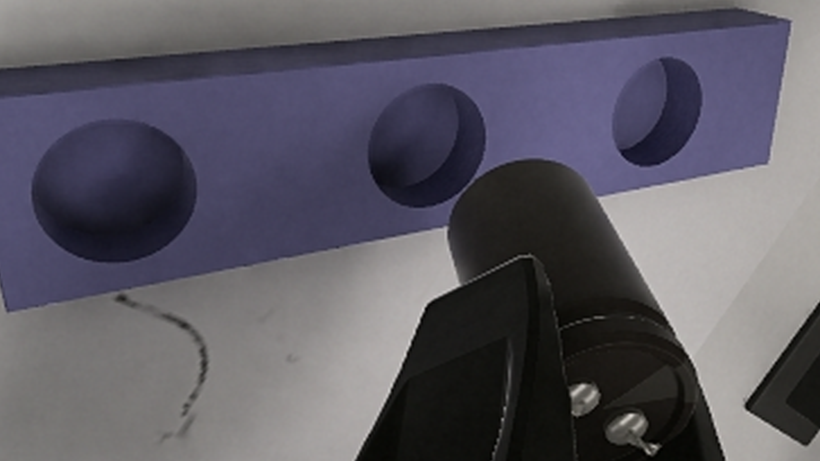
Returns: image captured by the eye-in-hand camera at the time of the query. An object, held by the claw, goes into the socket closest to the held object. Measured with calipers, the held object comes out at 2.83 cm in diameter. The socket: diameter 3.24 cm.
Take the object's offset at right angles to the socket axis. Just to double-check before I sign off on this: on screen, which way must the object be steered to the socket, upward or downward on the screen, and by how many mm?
Downward, 5.9 mm

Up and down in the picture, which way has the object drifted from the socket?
Up

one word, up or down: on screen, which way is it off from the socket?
up

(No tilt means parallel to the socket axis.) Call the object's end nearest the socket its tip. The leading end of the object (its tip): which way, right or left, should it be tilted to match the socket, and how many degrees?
Left, 17°

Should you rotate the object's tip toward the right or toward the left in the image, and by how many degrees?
Toward the left, 17°

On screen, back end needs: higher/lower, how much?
Higher, 9°

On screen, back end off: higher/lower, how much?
Lower, 9°

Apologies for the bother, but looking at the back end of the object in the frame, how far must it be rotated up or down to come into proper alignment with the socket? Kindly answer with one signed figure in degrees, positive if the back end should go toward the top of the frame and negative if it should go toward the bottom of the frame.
+9°

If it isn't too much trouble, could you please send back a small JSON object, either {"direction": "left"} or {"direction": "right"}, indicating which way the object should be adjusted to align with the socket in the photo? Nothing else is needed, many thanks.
{"direction": "right"}

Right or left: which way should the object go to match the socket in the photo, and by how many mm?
Right, 9.1 mm

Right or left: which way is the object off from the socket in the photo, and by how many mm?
Left, 9.1 mm
